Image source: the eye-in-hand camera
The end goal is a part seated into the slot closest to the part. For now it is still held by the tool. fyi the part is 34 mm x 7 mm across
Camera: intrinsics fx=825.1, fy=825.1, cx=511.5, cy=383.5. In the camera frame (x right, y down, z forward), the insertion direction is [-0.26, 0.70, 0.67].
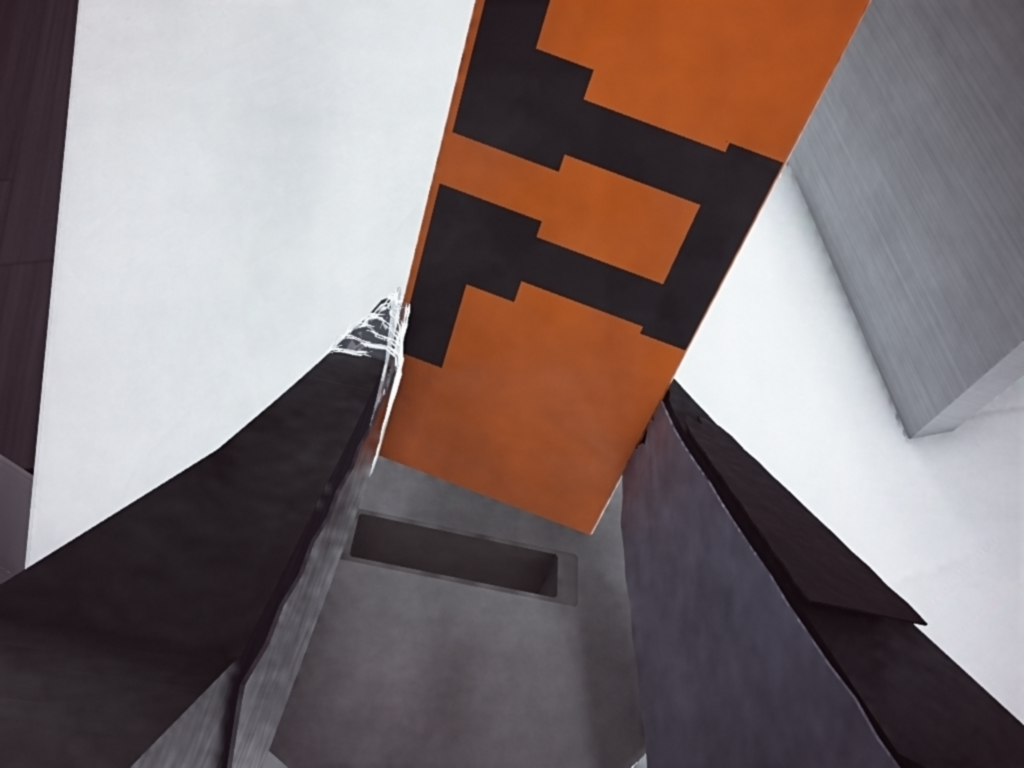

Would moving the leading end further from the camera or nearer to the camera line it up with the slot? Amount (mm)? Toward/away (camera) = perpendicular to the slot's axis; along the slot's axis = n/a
Further, 5.8 mm

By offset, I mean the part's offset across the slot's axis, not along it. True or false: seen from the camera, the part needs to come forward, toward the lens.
False

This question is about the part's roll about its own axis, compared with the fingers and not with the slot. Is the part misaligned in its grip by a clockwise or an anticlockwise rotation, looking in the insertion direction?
Clockwise

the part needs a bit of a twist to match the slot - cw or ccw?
ccw

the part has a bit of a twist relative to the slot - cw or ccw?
cw

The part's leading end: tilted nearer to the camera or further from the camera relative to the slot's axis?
Nearer

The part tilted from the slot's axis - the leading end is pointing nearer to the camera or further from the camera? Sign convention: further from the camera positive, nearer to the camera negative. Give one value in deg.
-5

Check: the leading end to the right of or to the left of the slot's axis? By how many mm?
Left, 0.4 mm

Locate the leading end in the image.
(484, 478)

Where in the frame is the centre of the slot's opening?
(457, 555)

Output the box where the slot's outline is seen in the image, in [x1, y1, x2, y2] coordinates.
[348, 513, 557, 598]

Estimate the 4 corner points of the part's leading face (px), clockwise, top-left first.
(382, 422), (597, 503), (590, 537), (365, 452)

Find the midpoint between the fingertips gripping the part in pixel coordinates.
(517, 380)

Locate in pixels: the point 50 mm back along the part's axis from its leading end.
(602, 164)

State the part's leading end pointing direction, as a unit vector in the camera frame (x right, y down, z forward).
[-0.27, 0.75, 0.61]

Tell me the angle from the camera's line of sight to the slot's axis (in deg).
36°

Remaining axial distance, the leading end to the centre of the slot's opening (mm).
27.6 mm

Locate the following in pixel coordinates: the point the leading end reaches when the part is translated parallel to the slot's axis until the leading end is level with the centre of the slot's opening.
(445, 581)
